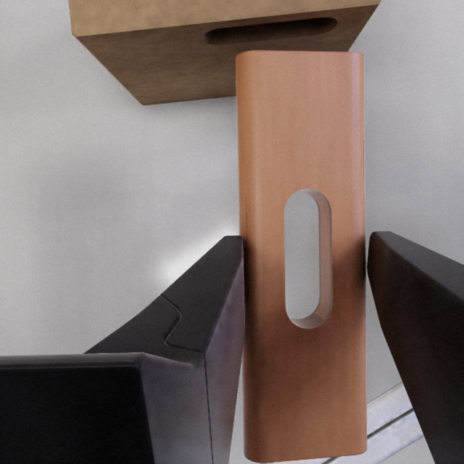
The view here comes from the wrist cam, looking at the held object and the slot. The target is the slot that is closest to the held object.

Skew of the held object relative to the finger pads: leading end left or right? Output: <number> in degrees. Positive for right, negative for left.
0
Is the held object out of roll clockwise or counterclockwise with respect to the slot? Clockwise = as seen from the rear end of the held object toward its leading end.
clockwise
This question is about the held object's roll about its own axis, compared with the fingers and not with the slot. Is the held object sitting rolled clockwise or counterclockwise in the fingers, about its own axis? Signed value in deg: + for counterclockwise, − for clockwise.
-8
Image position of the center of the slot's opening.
(269, 31)
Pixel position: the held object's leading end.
(299, 57)
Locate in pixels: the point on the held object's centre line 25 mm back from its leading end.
(301, 170)
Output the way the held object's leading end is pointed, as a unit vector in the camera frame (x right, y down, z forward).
[-0.02, -1.00, -0.05]
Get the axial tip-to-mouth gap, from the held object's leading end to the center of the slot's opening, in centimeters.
0.65
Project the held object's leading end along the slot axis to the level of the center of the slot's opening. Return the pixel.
(297, 28)
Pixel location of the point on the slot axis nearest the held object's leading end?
(272, 61)
